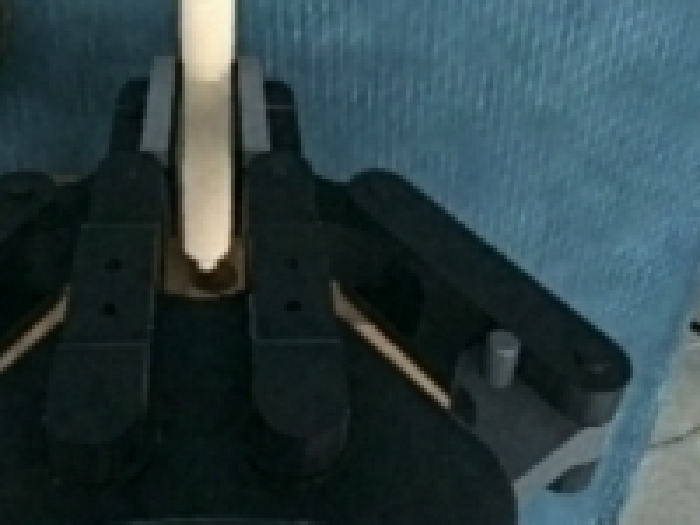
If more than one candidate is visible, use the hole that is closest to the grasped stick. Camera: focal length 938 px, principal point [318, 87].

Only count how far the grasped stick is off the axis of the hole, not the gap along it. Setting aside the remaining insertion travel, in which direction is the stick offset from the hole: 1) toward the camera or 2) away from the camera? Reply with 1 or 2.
2
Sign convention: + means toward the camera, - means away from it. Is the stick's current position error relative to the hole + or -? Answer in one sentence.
The error is -.
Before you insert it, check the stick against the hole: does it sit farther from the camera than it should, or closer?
Farther
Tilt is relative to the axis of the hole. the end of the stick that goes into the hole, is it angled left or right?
right
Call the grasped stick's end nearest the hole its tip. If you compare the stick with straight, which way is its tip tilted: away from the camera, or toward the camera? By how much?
Away from the camera, 2 degrees
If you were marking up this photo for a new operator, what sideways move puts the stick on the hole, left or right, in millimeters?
Right, 1.8 mm
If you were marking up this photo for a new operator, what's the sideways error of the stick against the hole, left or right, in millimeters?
Left, 1.8 mm
